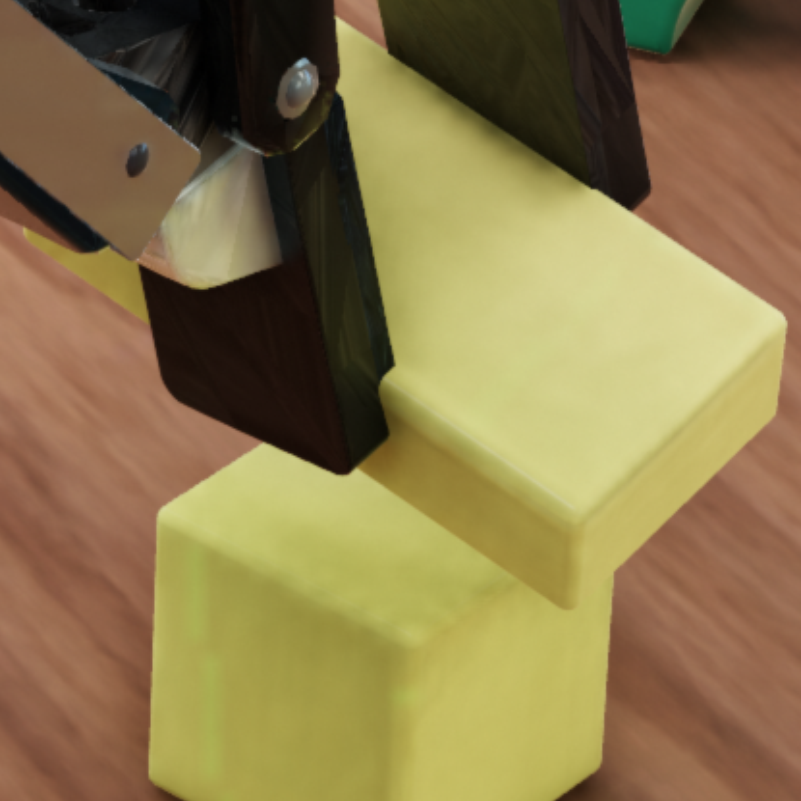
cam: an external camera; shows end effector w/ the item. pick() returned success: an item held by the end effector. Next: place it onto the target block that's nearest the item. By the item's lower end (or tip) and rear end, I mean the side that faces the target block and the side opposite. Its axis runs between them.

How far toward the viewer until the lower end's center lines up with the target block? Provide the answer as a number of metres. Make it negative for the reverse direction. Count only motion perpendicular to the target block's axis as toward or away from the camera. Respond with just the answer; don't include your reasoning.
0.0002

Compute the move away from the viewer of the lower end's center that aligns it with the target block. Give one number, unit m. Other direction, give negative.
-0.0002

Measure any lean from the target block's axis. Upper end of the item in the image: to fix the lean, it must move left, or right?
left

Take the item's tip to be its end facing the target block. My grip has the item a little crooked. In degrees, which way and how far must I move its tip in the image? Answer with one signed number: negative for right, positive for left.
-2°

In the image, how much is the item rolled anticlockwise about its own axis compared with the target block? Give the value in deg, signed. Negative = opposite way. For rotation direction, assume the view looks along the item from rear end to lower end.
2

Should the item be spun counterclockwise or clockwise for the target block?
Clockwise

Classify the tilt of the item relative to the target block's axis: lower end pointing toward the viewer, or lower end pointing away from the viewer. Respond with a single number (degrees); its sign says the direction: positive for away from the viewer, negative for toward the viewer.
17

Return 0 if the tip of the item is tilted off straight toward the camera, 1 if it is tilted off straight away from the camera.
1

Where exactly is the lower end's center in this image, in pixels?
[397, 328]

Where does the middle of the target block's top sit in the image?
[388, 501]

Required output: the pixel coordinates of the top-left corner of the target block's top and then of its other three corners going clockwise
[149, 504], [366, 365], [627, 498], [412, 644]

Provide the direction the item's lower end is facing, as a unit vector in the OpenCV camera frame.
[-0.06, 0.60, 0.80]

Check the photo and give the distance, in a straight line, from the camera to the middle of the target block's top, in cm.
67.7 cm

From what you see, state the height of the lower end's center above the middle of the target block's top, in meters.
0.0179 m

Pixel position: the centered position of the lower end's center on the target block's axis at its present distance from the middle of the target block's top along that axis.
[397, 329]

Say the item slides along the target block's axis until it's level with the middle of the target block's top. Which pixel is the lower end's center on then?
[389, 499]

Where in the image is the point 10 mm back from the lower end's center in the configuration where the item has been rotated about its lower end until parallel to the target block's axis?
[402, 230]
